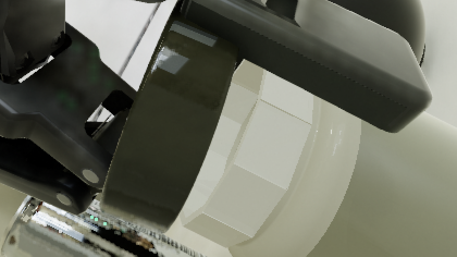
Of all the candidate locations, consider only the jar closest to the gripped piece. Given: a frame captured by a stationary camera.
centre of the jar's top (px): (219, 128)
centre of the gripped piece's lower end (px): (198, 116)
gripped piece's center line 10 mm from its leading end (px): (152, 99)
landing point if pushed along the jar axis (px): (220, 127)
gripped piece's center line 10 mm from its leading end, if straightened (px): (154, 94)
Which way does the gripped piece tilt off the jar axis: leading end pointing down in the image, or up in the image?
up
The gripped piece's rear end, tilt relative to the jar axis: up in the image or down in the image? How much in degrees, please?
down, 6°
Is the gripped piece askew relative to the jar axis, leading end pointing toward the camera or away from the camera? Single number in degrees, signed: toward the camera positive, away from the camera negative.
0
